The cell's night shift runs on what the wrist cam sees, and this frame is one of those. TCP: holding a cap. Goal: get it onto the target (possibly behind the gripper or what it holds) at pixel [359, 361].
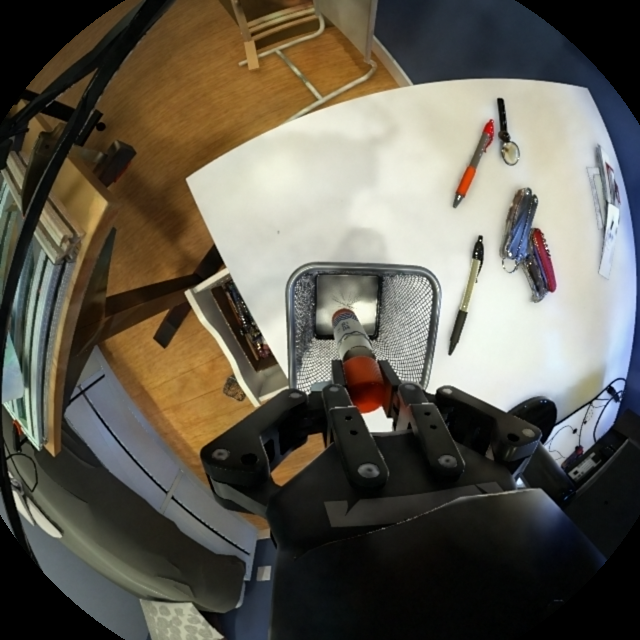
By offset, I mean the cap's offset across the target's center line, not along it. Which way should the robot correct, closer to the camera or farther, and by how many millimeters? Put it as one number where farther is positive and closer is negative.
-3.0 mm
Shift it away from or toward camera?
Toward
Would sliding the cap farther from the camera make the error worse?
Yes
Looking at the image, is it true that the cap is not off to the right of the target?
Yes
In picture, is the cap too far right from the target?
No
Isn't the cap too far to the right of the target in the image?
No
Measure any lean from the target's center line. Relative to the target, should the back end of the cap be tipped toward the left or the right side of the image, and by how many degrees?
Toward the right side, 4 degrees
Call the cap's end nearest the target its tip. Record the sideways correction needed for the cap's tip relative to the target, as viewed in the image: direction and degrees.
Left, 4°
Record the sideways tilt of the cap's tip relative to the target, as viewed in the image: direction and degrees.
Right, 4°
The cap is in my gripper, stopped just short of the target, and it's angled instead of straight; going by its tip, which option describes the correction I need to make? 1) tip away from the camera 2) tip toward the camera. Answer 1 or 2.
1
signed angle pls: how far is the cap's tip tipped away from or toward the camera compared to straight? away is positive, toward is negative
-9°
